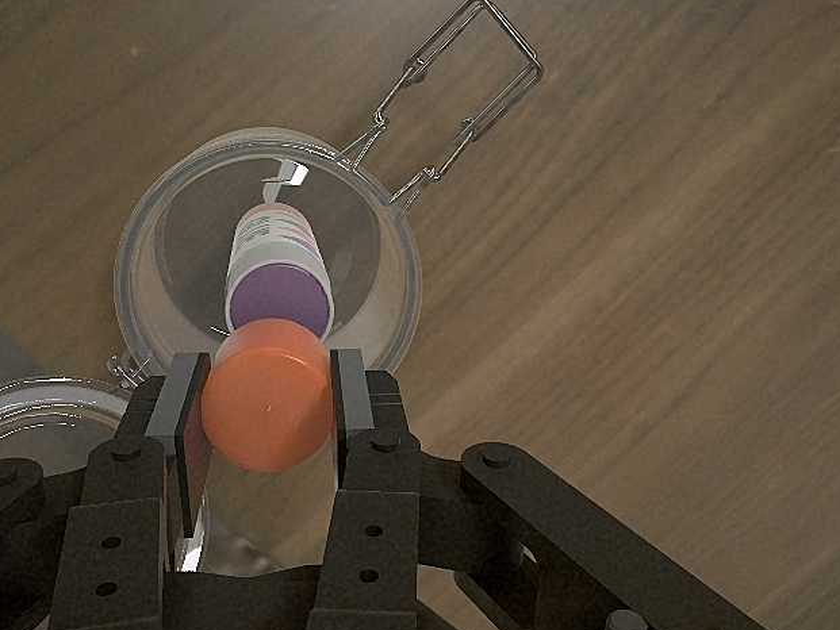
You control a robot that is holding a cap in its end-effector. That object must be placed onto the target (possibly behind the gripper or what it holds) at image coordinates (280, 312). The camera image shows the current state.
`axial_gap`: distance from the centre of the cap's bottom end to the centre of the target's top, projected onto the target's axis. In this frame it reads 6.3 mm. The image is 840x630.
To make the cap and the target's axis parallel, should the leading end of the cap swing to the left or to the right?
Left
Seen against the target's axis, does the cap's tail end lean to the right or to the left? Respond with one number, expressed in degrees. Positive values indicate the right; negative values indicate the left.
-3
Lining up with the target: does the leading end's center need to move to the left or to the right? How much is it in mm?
Right, 2.5 mm
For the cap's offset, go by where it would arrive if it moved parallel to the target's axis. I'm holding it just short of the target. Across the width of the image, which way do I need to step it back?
To the right.
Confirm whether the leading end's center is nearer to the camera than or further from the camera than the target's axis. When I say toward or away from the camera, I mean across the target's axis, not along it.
Further
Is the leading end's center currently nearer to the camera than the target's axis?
No
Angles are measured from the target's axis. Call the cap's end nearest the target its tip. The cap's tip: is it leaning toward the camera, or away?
away
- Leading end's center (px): (273, 376)
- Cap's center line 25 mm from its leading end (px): (267, 412)
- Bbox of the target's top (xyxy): [224, 259, 334, 363]
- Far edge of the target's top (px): (283, 363)
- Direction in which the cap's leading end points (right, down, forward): [-0.10, -0.24, 0.96]
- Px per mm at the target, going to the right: 4.4
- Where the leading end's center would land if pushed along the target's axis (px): (272, 367)
